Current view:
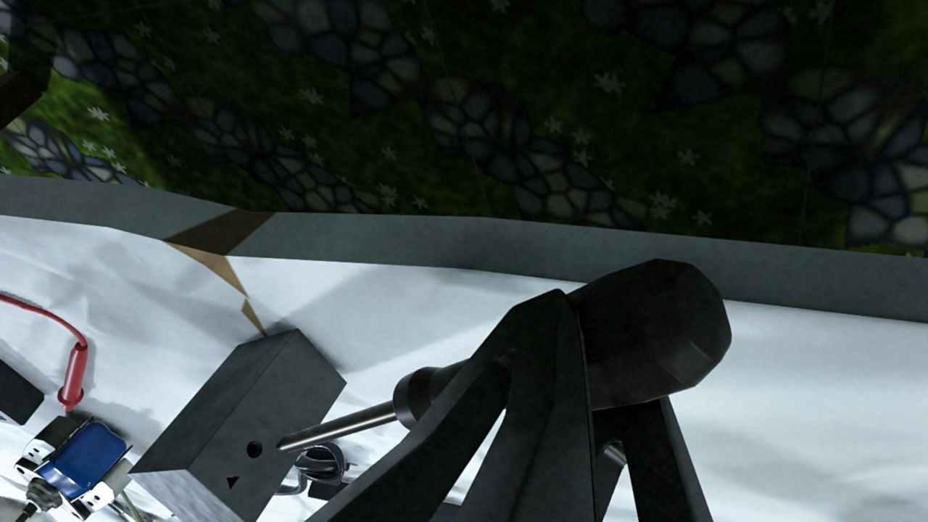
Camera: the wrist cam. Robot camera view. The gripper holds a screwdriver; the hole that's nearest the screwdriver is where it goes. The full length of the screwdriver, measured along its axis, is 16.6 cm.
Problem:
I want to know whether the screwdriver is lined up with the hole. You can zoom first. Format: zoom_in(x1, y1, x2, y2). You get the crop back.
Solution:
zoom_in(210, 360, 370, 520)
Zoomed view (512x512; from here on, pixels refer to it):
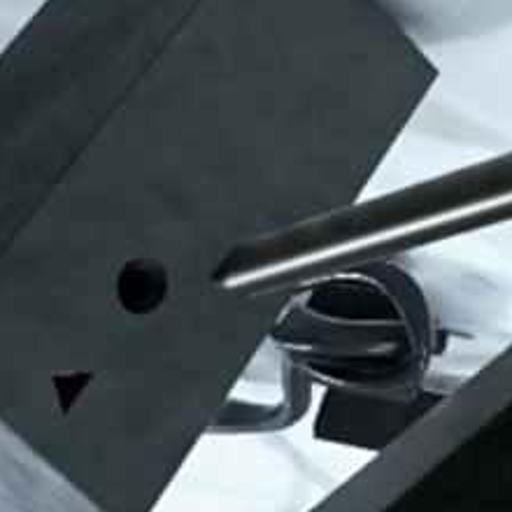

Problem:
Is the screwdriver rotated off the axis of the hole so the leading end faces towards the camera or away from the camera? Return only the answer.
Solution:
Away

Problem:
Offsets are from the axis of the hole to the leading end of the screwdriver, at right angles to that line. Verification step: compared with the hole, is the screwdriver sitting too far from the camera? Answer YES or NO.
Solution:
NO

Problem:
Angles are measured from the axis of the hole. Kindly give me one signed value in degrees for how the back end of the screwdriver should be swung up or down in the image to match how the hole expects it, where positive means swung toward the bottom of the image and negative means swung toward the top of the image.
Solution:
+5°

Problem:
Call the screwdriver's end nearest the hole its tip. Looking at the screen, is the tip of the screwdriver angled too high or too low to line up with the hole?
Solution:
Too low
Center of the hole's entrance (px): (142, 285)
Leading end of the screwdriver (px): (219, 278)
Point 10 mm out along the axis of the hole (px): (192, 279)
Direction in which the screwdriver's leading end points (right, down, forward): [-0.64, 0.34, 0.69]
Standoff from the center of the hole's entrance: 18 mm
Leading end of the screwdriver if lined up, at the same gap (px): (237, 275)
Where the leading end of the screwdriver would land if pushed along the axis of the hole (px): (124, 288)
